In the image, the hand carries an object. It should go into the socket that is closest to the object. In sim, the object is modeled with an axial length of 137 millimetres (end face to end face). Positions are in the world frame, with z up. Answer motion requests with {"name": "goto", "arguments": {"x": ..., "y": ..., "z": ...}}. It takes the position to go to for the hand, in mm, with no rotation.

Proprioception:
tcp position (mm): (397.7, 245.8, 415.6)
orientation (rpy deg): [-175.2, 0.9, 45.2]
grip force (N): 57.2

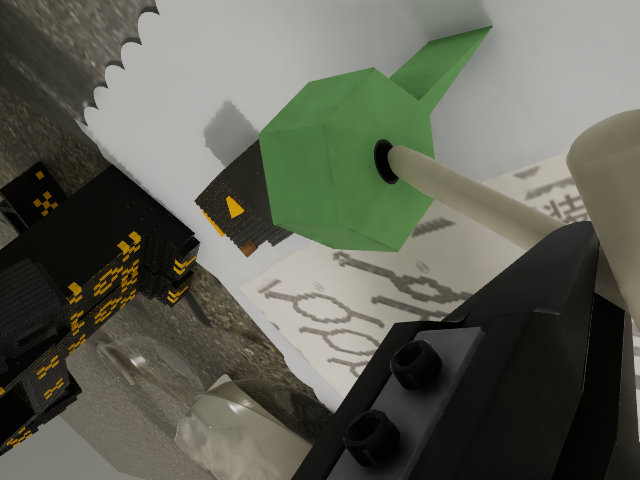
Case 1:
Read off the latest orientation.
[-175.2, 0.9, 45.2]
